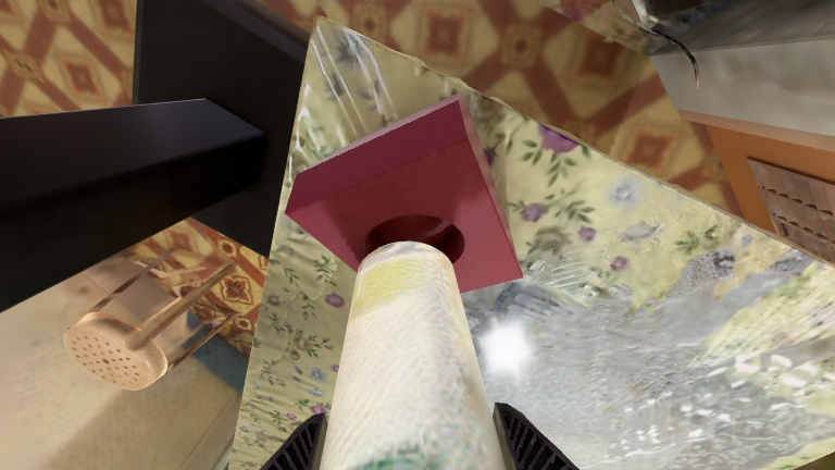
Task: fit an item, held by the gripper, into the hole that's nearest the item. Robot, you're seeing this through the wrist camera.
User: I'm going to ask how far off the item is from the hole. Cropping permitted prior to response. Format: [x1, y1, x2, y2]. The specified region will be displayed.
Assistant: [220, 70, 620, 470]
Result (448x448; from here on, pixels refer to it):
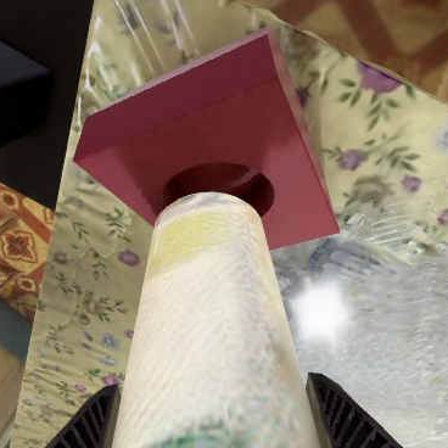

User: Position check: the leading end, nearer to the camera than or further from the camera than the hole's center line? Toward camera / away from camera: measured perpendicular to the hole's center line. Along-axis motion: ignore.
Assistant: further

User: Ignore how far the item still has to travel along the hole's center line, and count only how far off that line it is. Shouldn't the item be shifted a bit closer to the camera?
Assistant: Yes

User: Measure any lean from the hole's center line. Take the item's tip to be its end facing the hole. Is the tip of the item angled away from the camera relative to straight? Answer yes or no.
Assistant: yes

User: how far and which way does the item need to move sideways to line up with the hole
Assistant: 5.4 mm right
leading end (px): (208, 228)
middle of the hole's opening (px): (218, 200)
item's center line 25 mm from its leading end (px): (209, 268)
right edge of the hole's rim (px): (274, 199)
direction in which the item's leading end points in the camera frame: [-0.05, -0.65, 0.76]
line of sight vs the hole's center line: 54°
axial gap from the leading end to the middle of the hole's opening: 9.2 mm
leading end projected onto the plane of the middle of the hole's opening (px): (208, 214)
